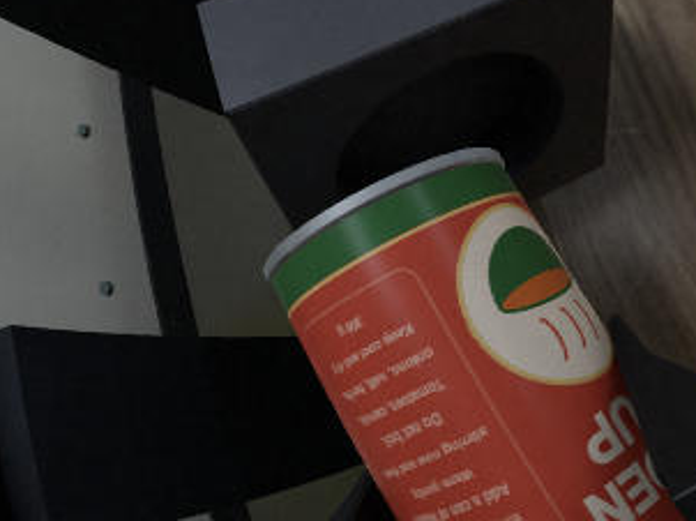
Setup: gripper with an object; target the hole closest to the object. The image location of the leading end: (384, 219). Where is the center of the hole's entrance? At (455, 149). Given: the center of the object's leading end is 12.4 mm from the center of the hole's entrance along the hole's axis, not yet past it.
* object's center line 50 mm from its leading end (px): (481, 390)
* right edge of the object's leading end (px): (499, 155)
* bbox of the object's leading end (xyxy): [263, 146, 498, 280]
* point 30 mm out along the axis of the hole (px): (506, 234)
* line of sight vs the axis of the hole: 55.8 degrees
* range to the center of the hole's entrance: 19.6 cm
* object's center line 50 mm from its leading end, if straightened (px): (467, 388)
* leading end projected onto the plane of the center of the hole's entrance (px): (368, 184)

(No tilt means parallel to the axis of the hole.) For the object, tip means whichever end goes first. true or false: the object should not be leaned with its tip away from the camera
false

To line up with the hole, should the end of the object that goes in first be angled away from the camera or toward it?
away
